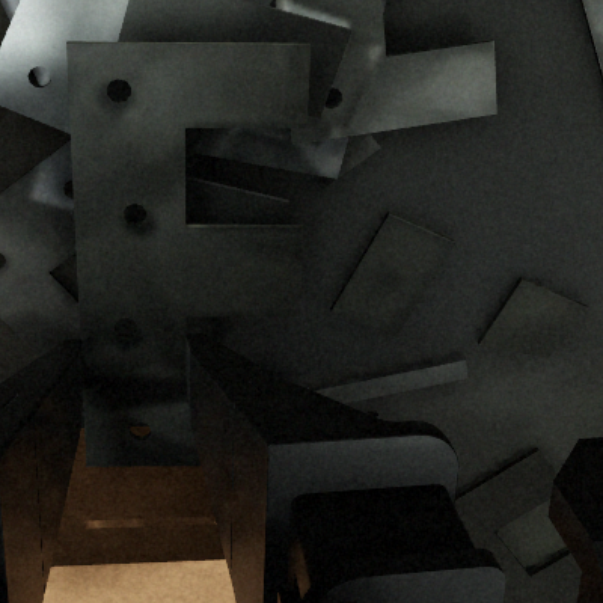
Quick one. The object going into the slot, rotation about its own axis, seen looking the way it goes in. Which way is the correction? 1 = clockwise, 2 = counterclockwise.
2

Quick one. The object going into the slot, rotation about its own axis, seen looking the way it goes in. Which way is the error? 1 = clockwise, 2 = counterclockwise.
1

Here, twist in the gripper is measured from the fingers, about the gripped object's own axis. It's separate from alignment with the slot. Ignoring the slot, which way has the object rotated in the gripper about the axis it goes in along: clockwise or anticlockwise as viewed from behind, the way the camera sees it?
clockwise

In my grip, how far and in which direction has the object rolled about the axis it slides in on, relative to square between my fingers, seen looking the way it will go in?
6° clockwise

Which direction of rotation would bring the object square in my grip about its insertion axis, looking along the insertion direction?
Counterclockwise

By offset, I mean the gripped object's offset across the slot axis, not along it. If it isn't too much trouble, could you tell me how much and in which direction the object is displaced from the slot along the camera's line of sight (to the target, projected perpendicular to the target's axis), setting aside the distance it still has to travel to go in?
5.5 mm away from the camera
